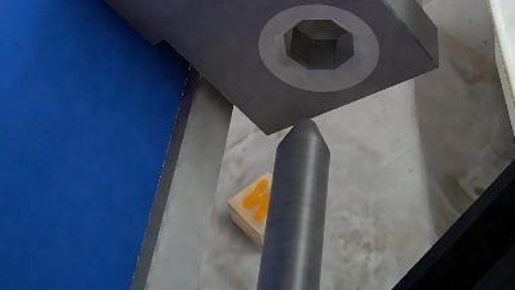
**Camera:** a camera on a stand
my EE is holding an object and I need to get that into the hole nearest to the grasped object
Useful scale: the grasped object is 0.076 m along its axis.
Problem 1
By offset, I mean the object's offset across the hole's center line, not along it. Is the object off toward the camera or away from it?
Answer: away
